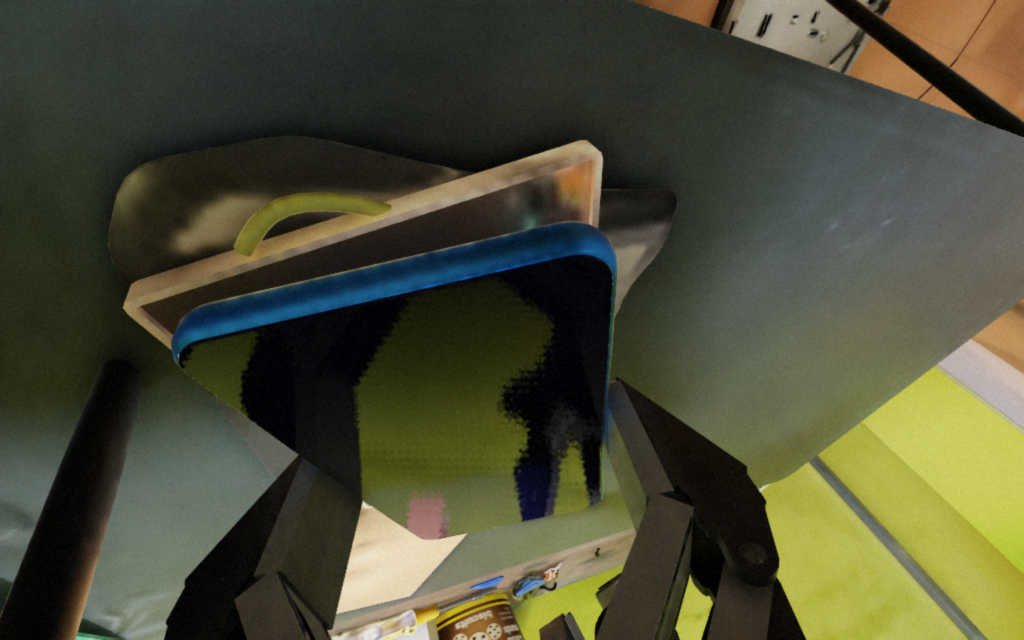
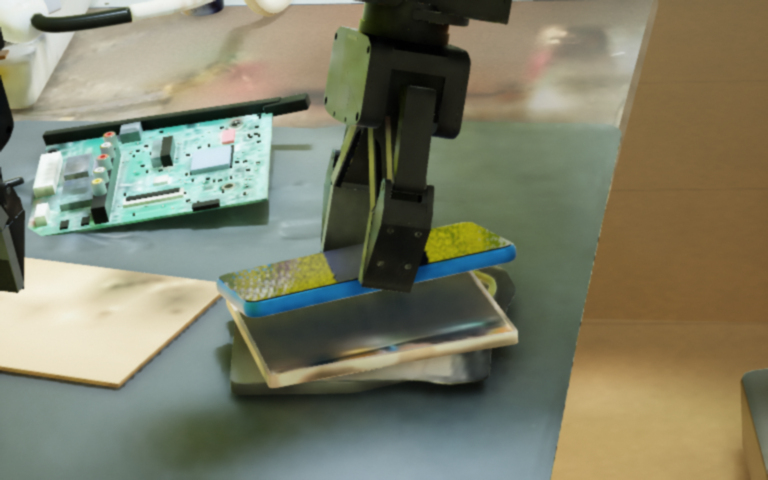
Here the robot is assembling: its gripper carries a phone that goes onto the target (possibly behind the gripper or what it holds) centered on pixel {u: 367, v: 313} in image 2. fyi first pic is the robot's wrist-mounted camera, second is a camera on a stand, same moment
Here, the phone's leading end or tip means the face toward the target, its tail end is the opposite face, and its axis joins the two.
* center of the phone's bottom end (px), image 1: [471, 433]
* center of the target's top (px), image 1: [448, 379]
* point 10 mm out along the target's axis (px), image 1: [456, 403]
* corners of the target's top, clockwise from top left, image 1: [133, 303], [592, 155], [590, 413], [368, 503]
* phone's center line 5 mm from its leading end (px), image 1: [473, 449]
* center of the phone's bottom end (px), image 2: [365, 276]
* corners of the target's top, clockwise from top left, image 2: [229, 295], [455, 255], [514, 332], [271, 378]
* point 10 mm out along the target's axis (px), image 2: [366, 296]
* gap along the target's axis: 0.0224 m
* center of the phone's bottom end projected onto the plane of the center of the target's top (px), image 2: [368, 315]
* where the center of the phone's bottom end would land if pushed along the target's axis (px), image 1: [453, 377]
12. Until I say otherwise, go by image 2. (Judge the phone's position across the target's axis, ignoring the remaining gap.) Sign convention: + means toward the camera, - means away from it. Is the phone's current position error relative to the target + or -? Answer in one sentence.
The error is +.
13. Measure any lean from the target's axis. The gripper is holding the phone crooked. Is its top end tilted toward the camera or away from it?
away
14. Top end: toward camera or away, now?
away
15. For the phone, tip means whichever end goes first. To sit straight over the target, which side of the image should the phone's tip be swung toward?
Left
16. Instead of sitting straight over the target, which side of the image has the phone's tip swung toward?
Right
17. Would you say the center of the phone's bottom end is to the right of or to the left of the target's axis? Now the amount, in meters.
right, 0.0005 m
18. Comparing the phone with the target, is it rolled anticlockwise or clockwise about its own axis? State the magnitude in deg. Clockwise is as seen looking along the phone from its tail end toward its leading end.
anticlockwise, 1 deg
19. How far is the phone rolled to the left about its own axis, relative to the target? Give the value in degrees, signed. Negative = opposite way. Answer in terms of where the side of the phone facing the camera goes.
-1
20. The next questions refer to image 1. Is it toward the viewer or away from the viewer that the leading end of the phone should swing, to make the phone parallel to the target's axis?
away
